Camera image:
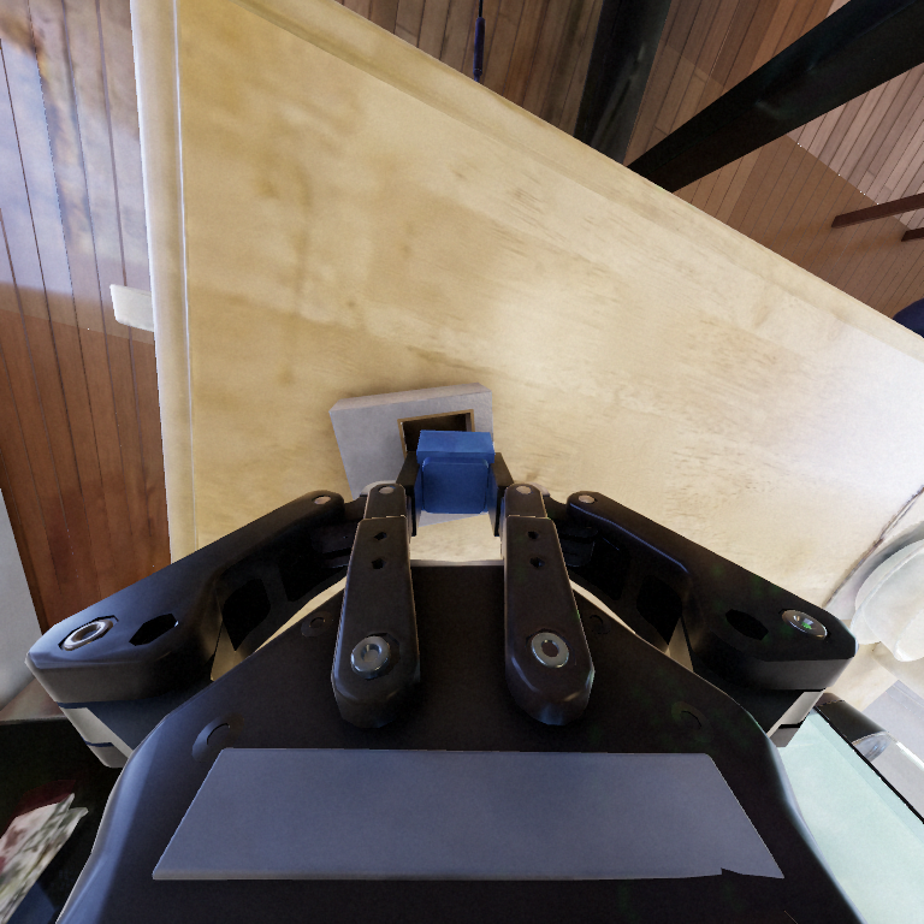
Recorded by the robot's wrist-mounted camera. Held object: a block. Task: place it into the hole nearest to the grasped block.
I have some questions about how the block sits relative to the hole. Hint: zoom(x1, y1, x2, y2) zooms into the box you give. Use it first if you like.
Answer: zoom(360, 360, 550, 550)
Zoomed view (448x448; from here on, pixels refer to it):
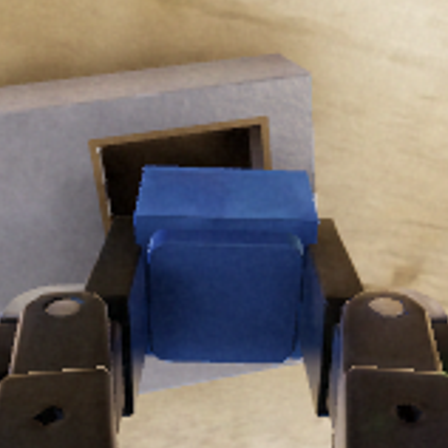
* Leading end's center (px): (223, 237)
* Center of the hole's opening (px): (190, 211)
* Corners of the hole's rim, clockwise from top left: (97, 146), (261, 124), (272, 269), (123, 294)
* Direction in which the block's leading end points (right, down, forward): [-0.02, -0.53, 0.85]
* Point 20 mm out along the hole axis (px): (204, 249)
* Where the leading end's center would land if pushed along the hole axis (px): (218, 225)
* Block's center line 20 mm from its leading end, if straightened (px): (243, 280)
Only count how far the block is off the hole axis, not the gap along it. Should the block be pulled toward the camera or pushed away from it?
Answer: pulled
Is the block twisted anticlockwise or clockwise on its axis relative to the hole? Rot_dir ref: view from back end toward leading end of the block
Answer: Clockwise
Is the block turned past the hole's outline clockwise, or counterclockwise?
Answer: clockwise
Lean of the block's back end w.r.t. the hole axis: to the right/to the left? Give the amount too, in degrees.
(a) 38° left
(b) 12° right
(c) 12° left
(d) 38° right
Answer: c
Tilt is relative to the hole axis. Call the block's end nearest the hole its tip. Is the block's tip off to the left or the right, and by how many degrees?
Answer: The right, 12°
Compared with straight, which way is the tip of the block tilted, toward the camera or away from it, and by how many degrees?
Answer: Toward the camera, 5°
